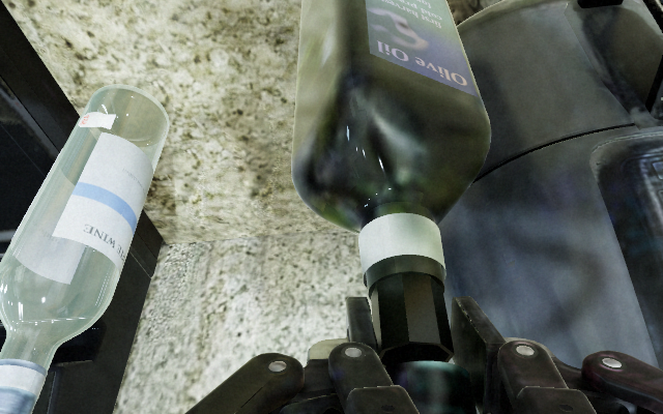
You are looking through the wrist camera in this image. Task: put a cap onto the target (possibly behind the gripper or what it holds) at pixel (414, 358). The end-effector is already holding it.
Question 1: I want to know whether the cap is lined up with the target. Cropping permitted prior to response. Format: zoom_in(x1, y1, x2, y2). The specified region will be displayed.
zoom_in(320, 234, 500, 414)
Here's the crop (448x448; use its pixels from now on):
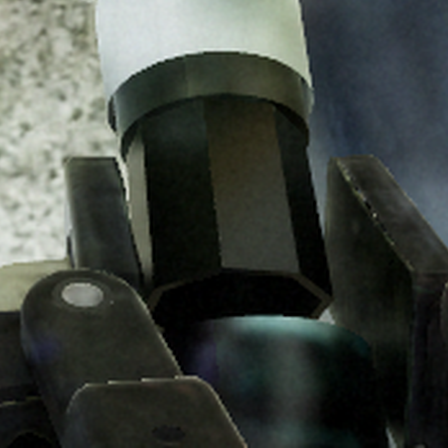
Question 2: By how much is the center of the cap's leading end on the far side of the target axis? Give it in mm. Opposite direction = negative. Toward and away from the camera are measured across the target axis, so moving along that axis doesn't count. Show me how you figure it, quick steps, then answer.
Leading end at (244, 364), target at (233, 310)
Gap along the axis ≈ 9.4 mm
Pushed straight on, it lands at (235, 291)
Its miss has a component of 18.1 px closer to the camera
Scale that way ≈ 3.22 px/mm
Offset = 18.1 / 3.22 = 5.6 mm
Final answer: -5.6
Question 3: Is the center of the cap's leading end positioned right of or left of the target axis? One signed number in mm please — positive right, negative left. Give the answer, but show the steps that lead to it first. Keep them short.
Leading end at (244, 364), target at (233, 310)
Gap along the axis ≈ 9.4 mm
Pushed straight on, it lands at (235, 291)
Its miss has a component of 3.7 px right
Scale that way ≈ 7.75 px/mm
Offset = 3.7 / 7.75 = 0.5 mm
Final answer: +0.5
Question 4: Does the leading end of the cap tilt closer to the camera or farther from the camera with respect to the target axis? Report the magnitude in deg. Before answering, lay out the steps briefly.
If it were straight, the cap would be seen about 69° from end-on
It's seen about 71° from end-on
Its rear end leans 71 - 69 = 2° farther from the camera, so its leading end points closer to the camera
Final answer: 2 deg closer
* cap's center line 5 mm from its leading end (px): (249, 405)
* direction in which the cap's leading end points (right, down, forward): [0.00, -0.77, 0.64]
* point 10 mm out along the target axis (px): (243, 386)
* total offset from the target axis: 5.6 mm
